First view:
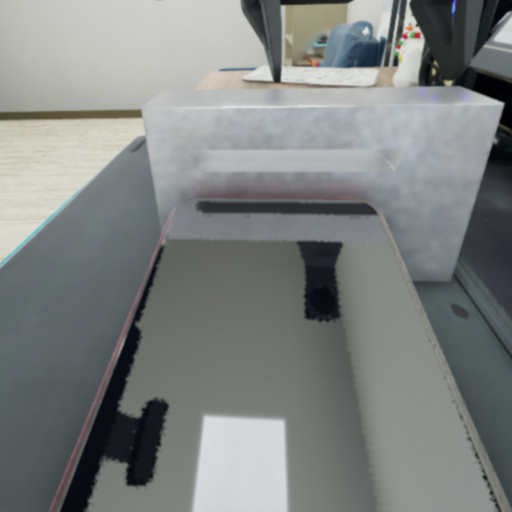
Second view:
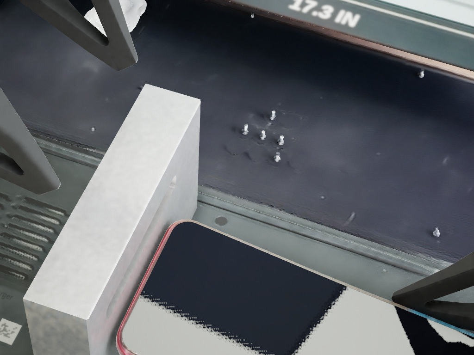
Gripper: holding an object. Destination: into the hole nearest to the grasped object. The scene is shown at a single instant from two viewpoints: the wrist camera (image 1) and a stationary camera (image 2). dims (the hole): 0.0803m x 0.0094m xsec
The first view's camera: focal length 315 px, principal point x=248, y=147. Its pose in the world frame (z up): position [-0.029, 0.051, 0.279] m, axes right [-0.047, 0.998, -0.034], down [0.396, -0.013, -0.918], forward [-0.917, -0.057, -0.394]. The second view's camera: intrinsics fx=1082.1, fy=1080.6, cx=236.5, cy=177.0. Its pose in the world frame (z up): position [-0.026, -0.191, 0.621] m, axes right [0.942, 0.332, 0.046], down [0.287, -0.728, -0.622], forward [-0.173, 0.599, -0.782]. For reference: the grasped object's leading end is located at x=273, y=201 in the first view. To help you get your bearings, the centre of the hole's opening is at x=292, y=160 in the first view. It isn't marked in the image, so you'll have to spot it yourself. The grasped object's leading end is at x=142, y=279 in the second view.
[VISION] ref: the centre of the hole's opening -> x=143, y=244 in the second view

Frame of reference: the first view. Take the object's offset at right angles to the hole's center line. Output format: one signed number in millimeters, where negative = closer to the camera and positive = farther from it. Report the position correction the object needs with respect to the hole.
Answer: -16

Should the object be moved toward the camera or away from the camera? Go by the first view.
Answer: toward the camera

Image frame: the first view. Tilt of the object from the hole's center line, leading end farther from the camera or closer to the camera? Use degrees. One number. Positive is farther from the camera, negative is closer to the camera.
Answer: -8

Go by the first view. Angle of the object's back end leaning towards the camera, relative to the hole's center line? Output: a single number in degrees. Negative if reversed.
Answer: -8
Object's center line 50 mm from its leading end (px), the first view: x=280, y=327
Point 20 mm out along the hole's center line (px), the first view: x=297, y=187
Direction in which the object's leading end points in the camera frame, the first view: [0.04, -0.51, 0.86]
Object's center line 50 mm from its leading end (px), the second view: x=245, y=320
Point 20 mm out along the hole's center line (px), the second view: x=185, y=257
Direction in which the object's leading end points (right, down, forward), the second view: [-0.93, -0.36, 0.07]
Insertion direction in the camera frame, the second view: [-0.94, -0.29, 0.17]
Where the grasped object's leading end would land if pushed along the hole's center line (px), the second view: x=137, y=278
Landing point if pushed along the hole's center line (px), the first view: x=273, y=198
